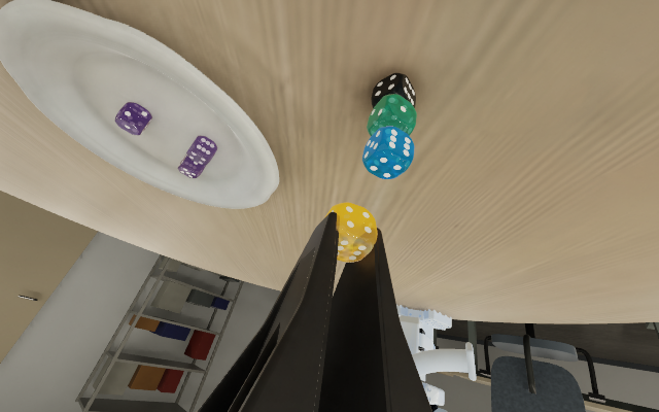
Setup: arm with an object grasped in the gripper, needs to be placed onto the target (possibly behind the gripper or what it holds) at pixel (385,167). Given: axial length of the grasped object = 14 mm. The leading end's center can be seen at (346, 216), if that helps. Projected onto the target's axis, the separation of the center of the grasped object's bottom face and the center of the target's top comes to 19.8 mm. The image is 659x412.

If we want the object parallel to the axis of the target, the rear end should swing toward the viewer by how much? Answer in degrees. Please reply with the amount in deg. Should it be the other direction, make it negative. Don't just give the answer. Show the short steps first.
Leading end at (346, 216)
10 mm back along its center line: (348, 239)
If it were straight, that would be at (340, 243)
The difference has a component of 3.0 px toward the viewer
At about 1.21 px/mm, that's 3.0 / 1.21 = 2.5 mm
Its rear end leans asin(2.5 / 10) = 14° that way, so its leading end points away from the viewer
Answer: -14

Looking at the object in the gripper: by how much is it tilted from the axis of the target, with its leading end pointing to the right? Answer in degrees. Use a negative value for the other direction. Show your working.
Leading end at (346, 216)
10 mm back along its center line: (348, 239)
If it were straight, that would be at (340, 243)
The difference has a component of 6.9 px to the right
At about 3.17 px/mm, that's 6.9 / 3.17 = 2.2 mm
Its rear end leans asin(2.2 / 10) = 13° that way, so its leading end points to the left
Answer: -13

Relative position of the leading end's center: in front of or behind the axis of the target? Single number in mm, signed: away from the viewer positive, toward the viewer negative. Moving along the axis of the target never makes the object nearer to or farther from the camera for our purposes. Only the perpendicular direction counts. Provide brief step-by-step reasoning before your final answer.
Leading end at (346, 216), target at (385, 167)
Gap along the axis ≈ 19.8 mm
Pushed straight on, it lands at (357, 170)
Its miss has a component of 7.6 px away from the viewer
Scale that way ≈ 1.73 px/mm
Offset = 7.6 / 1.73 = 4.4 mm
Answer: 4.4

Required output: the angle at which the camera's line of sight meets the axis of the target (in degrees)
51°

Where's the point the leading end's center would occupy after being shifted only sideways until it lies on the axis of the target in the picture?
(377, 215)
